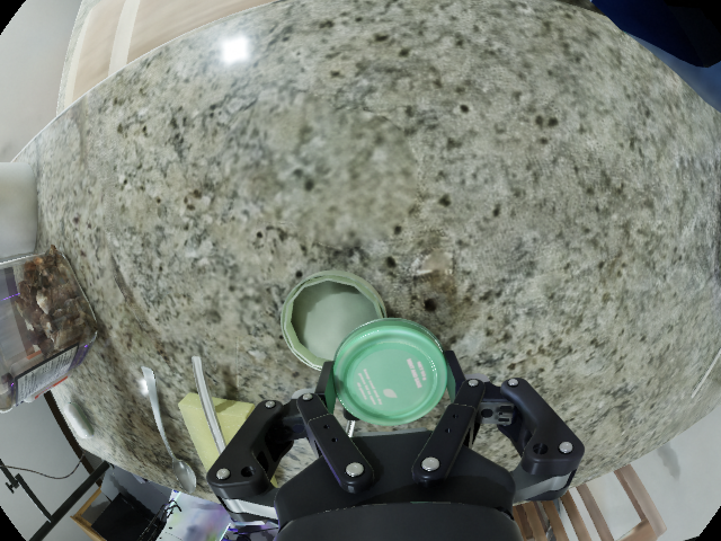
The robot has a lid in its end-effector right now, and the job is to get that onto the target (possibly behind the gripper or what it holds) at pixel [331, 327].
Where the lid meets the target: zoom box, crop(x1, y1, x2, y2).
crop(210, 170, 540, 500)
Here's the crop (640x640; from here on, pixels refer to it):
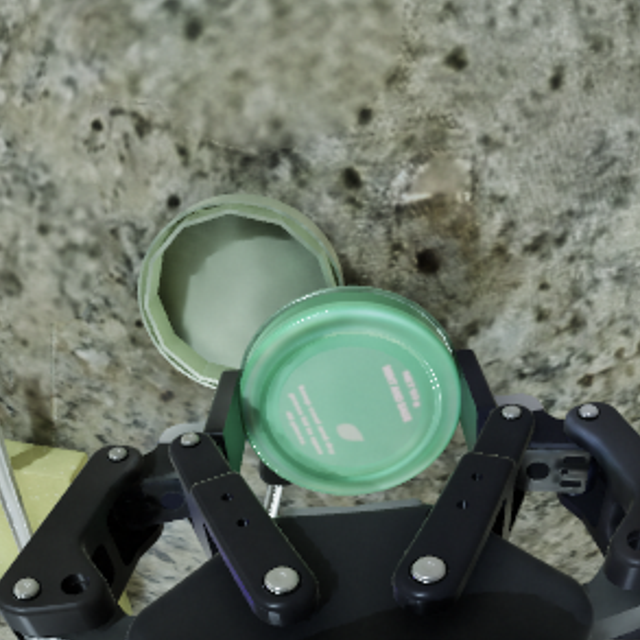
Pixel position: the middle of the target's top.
(237, 305)
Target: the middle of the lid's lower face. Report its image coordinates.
(349, 388)
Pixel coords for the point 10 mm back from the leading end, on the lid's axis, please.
(350, 404)
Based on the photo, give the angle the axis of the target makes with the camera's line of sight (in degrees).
25 degrees
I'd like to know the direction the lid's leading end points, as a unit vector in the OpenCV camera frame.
[0.07, -0.18, 0.98]
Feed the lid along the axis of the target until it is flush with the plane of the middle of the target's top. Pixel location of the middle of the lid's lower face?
(349, 384)
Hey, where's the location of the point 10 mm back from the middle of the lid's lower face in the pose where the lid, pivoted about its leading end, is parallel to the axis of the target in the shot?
(350, 405)
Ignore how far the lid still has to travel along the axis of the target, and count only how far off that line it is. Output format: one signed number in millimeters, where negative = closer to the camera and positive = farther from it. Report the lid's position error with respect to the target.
21.8
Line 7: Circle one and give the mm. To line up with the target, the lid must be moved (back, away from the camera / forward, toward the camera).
Forward, toward the camera, 21.8 mm
